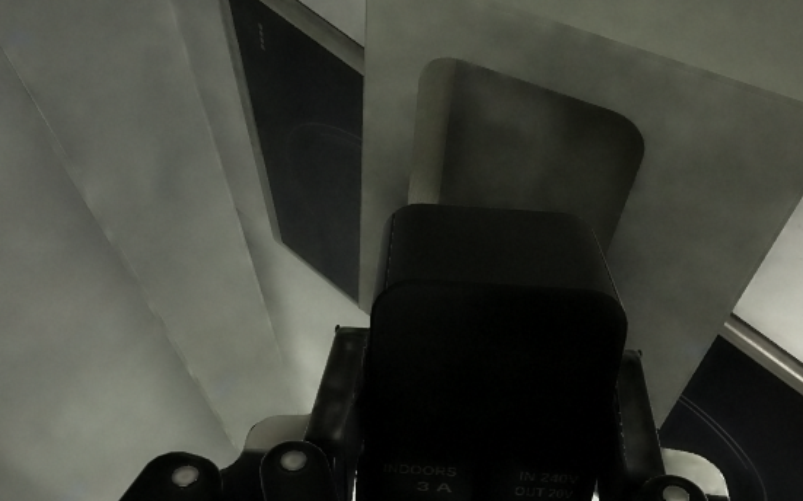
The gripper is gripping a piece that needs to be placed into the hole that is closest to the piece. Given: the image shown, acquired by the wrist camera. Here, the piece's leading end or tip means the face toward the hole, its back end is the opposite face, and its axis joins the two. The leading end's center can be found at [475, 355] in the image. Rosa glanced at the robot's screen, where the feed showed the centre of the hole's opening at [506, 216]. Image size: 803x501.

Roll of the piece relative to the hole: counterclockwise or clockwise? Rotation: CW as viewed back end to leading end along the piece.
Counterclockwise
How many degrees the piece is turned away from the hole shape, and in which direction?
6° counterclockwise
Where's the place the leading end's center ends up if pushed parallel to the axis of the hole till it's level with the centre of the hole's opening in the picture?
[510, 284]
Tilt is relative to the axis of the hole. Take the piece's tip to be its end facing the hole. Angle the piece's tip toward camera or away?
toward
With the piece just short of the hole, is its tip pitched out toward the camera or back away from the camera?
Back away from the camera
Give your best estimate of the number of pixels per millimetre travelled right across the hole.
4.3
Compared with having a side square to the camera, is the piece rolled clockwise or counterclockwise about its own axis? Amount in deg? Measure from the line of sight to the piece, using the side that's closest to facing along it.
Clockwise, 9°
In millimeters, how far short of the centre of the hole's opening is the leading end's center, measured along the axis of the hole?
23.8 mm
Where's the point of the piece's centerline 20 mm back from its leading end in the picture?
[479, 400]
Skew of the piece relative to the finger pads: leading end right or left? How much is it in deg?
Left, 4°
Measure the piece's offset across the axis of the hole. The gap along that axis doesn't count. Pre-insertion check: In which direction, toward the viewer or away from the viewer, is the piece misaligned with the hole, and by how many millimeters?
Away from the viewer, 22.0 mm
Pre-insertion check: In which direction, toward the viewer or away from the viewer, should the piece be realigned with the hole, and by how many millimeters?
Toward the viewer, 22.0 mm
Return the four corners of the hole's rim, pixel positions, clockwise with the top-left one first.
[421, 45], [655, 125], [570, 346], [401, 280]
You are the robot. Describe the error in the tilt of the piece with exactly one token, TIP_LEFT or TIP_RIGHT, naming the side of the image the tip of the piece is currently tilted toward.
TIP_LEFT
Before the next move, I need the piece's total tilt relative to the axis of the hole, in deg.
33°
